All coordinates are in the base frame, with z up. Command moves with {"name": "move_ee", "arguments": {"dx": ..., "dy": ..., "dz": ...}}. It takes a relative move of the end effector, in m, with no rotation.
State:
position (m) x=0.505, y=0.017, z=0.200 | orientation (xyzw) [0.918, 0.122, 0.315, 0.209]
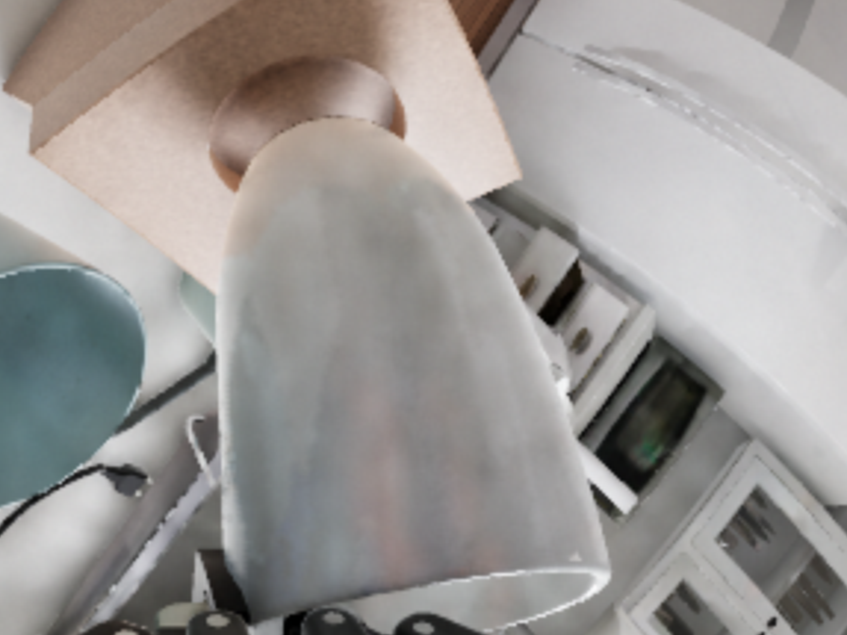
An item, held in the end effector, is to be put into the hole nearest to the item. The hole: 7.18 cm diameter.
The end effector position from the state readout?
x=0.505, y=0.017, z=0.200
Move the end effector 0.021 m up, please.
{"name": "move_ee", "arguments": {"dx": 0.000, "dy": 0.000, "dz": 0.021}}
